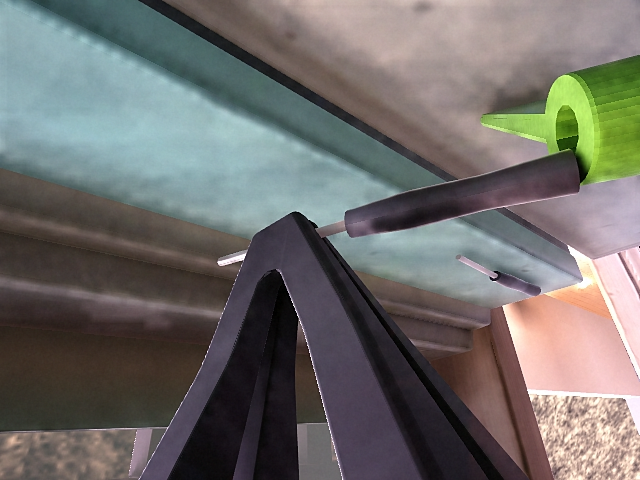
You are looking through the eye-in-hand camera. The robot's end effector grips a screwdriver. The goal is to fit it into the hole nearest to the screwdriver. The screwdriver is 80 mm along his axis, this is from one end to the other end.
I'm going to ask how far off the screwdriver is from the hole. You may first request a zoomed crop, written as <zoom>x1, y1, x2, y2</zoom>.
<zoom>380, 20, 640, 280</zoom>
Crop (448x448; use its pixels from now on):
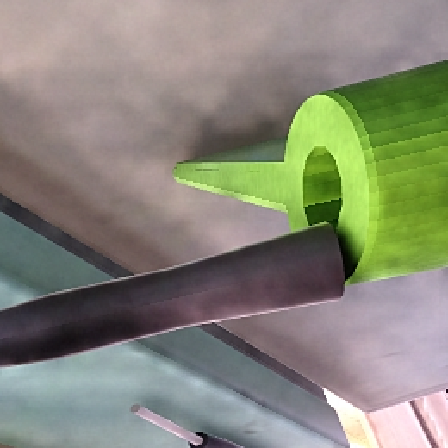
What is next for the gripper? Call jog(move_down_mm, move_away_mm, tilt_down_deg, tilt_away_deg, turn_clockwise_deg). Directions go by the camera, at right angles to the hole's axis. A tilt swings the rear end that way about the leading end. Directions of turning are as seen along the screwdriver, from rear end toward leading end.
jog(-6.4, 2.5, -1, -10, 0)
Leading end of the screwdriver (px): [332, 260]
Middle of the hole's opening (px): [320, 193]
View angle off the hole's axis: 68.9 degrees
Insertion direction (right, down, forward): [0.95, -0.17, -0.26]
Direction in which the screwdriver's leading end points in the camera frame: [0.89, -0.16, -0.43]
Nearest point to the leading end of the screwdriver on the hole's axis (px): [312, 195]
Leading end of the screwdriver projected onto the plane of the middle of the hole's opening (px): [341, 259]
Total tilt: 10.5 degrees
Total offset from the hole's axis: 0.69 cm
